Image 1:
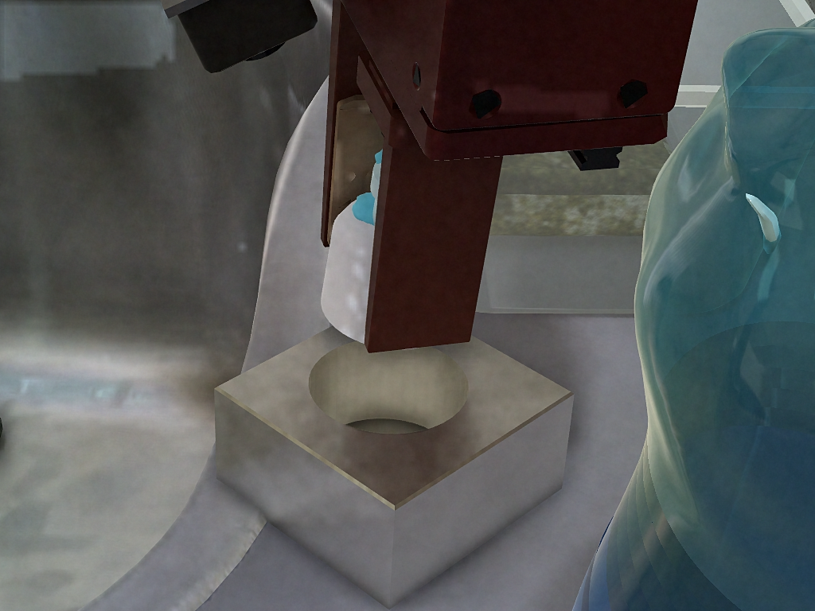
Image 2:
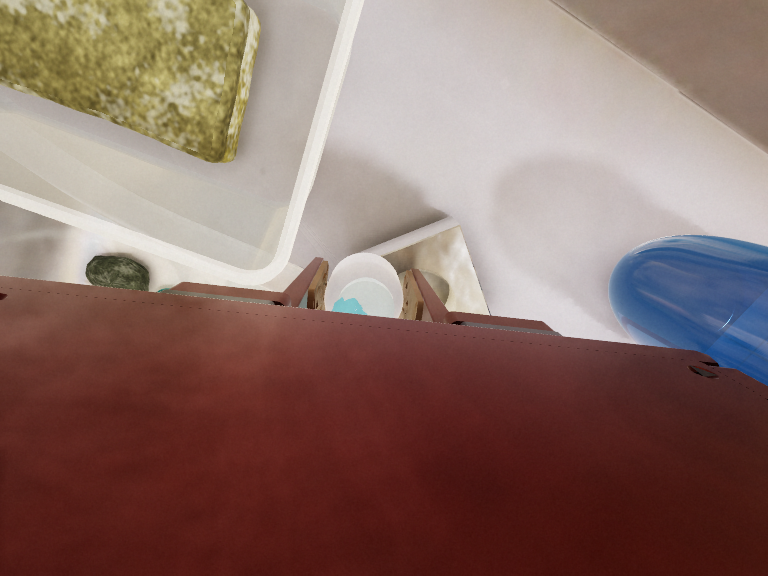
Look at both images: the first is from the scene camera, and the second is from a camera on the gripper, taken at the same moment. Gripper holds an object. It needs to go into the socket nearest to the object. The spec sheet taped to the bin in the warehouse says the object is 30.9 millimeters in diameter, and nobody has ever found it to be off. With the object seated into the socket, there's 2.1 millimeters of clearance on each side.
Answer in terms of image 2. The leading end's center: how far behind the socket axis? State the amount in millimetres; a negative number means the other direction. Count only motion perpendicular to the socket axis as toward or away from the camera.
-8.8
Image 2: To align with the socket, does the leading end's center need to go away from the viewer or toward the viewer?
away
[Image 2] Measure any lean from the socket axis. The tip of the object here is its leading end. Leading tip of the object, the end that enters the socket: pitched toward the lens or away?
Away
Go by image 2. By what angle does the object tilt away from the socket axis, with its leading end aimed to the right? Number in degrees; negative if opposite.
-4
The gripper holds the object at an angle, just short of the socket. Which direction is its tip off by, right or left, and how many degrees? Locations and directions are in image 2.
Left, 4 degrees
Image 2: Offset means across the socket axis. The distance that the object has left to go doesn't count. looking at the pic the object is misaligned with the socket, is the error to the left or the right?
to the left
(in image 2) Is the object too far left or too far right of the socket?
left
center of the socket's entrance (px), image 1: (388, 383)
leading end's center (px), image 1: (387, 308)
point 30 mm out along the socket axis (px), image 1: (394, 268)
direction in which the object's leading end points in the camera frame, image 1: [-0.15, 0.80, 0.58]
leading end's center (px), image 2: (364, 287)
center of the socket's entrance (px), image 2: (417, 306)
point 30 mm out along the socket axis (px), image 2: (421, 335)
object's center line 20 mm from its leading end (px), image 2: (364, 299)
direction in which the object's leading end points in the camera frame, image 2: [-0.04, -0.24, 0.97]
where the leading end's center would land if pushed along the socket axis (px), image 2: (365, 285)
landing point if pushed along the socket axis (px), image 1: (386, 318)
